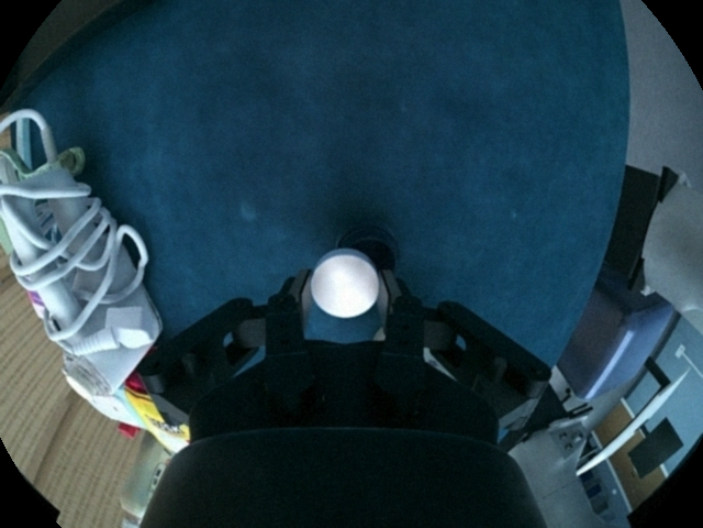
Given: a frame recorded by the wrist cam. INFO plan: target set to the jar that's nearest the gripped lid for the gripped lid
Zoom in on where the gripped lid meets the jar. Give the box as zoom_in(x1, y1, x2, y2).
zoom_in(260, 200, 440, 380)
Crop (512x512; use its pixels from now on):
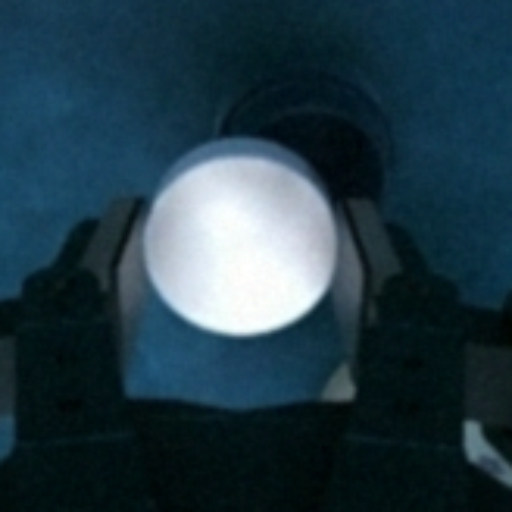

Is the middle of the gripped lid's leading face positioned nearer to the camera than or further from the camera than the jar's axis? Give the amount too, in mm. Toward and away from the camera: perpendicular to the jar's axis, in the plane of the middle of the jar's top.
7.5 mm further

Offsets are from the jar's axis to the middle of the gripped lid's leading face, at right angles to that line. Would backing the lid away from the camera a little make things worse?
Yes

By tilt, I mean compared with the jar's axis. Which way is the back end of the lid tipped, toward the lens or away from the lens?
Toward the lens

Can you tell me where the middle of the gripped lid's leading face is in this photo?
(241, 227)

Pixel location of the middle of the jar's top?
(309, 182)

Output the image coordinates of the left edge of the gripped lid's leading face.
(150, 234)

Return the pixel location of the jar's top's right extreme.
(392, 175)

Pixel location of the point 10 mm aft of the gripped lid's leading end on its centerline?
(241, 246)

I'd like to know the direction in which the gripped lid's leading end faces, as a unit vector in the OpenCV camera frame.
[-0.01, -0.33, 0.94]

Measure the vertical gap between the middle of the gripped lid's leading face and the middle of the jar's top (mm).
3.6

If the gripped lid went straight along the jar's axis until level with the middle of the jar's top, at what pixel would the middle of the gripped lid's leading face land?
(241, 218)

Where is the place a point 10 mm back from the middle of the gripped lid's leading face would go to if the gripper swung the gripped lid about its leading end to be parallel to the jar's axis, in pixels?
(241, 252)
